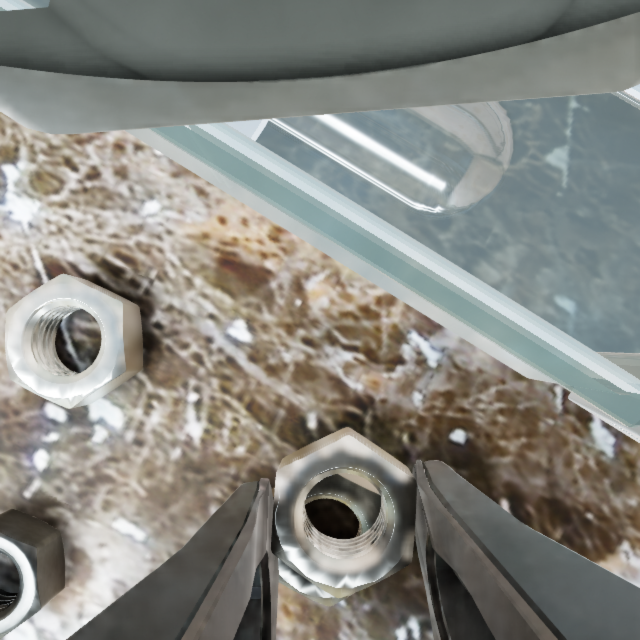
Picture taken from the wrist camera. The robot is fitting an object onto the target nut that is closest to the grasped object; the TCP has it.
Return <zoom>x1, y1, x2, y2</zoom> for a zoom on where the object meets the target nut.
<zoom>160, 270, 530, 640</zoom>
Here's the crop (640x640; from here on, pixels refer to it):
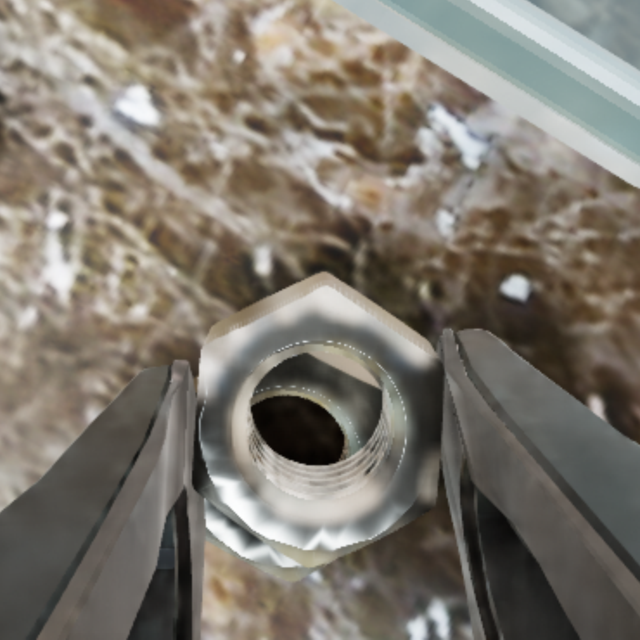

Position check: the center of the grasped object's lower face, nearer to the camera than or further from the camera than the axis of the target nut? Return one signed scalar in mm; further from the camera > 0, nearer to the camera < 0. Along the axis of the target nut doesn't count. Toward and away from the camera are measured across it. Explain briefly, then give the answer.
Leading end at (315, 395), target nut at (285, 462)
Gap along the axis ≈ 3.5 mm
Pushed straight on, it lands at (315, 387)
Its miss has a component of 75.5 px nearer to the camera
Scale that way ≈ 9.12 px/mm
Offset = 75.5 / 9.12 = 8.3 mm
=> -8.3

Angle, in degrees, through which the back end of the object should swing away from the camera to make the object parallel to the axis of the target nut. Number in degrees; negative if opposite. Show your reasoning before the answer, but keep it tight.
Leading end at (315, 395)
10 mm back along its center line: (317, 422)
If it were straight, that would be at (317, 422)
The difference has a component of 0.2 px further from the camera
At about 10.36 px/mm, that's 0.2 / 10.36 = 0.0 mm
Its back end leans asin(0.0 / 10) = 0° that way
=> 0

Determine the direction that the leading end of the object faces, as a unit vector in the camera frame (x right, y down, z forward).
[0.02, 0.04, 1.00]

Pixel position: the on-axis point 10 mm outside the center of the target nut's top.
(284, 495)
